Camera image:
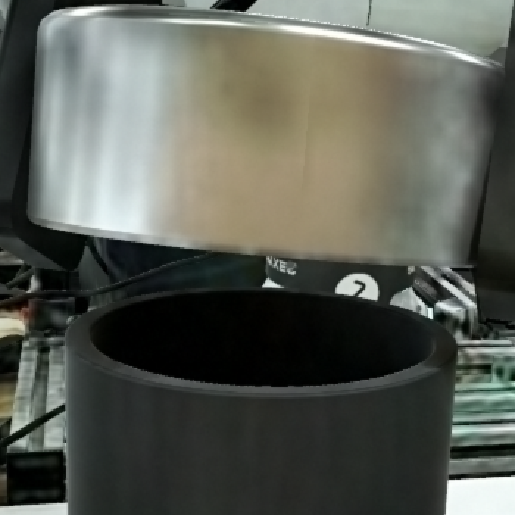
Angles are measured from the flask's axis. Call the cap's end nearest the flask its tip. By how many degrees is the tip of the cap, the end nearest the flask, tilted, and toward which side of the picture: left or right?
2.9° to the left

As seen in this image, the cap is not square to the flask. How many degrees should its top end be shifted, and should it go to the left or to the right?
2.9 degrees, to the left

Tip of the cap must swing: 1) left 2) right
2

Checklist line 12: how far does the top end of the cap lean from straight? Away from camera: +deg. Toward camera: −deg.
8.1°
